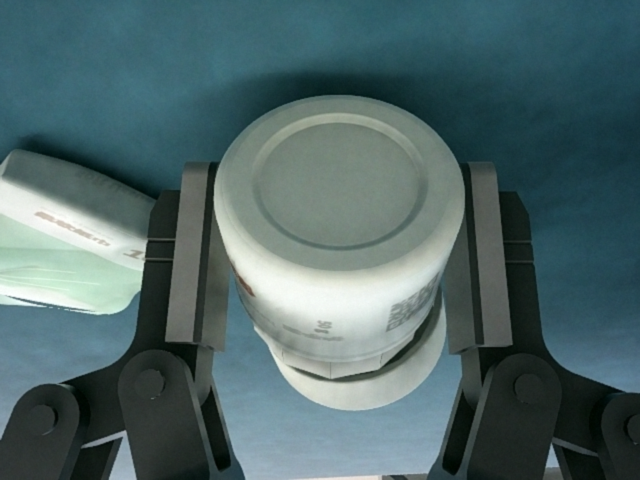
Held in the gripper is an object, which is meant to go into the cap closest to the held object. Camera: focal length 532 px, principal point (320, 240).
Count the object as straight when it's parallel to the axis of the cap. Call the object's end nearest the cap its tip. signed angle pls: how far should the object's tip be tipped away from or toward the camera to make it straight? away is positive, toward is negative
-7°

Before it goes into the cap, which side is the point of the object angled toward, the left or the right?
It's angled toward the left.

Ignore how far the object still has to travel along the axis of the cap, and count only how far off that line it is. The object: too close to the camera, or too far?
Too close

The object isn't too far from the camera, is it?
No, it isn't.

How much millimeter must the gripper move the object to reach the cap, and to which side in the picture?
3.0 mm to the right
